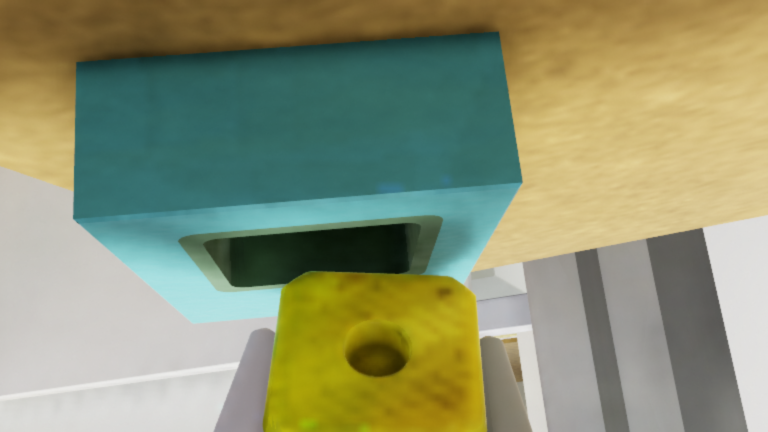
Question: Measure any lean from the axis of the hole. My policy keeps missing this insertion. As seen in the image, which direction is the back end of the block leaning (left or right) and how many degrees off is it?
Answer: Left, 6.6 degrees
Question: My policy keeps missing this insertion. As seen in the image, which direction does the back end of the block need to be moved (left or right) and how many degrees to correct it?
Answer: Right, 6.6 degrees
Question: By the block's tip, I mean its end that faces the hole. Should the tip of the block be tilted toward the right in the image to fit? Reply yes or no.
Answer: no
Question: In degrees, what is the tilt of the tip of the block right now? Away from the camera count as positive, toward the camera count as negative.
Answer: +27.7°
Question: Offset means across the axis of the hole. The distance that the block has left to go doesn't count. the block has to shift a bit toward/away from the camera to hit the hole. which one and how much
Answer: toward, 10.3 mm
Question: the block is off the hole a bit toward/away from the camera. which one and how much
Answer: away, 10.3 mm
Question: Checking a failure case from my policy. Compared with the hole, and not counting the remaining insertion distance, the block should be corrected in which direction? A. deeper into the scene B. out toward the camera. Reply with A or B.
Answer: B
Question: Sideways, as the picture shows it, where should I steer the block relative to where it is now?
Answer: Further left
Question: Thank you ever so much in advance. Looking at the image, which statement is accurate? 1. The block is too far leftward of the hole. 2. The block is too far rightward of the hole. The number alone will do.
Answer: 2
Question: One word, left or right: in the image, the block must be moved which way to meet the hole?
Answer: left
